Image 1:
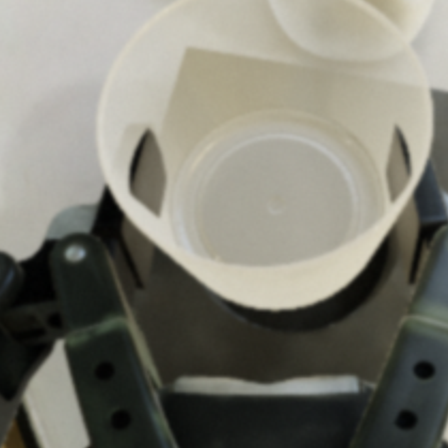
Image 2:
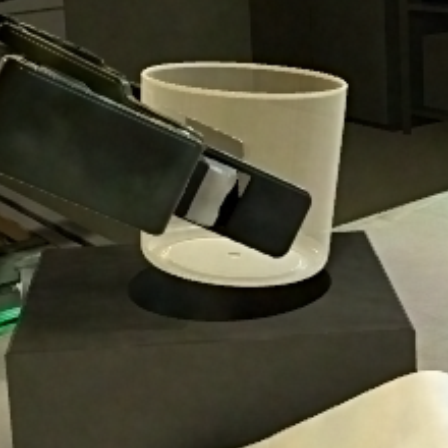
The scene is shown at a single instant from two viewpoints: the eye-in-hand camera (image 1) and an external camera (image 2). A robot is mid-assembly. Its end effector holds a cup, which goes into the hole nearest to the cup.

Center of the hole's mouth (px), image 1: (292, 221)
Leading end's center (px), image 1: (276, 207)
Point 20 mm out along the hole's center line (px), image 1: (291, 206)
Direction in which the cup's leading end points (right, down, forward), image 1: [0.03, 0.51, 0.86]
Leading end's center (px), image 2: (233, 260)
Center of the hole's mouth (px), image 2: (228, 282)
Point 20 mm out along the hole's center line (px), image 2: (225, 222)
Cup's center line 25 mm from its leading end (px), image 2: (238, 184)
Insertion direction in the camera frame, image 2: [0.06, 0.98, 0.16]
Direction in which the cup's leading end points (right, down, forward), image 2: [-0.05, 0.99, 0.13]
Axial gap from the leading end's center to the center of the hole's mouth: 6 mm
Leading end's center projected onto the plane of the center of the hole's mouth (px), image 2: (234, 277)
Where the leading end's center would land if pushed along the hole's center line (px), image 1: (277, 211)
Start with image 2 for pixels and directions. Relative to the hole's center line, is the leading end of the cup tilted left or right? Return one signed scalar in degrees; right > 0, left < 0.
-6.2
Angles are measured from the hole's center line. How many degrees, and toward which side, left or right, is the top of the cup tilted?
6.2 degrees, right
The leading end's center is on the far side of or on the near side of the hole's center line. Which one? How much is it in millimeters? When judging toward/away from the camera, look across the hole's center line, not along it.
Far side, 5 mm
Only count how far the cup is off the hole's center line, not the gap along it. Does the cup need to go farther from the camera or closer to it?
Closer to the camera, by 5 mm.
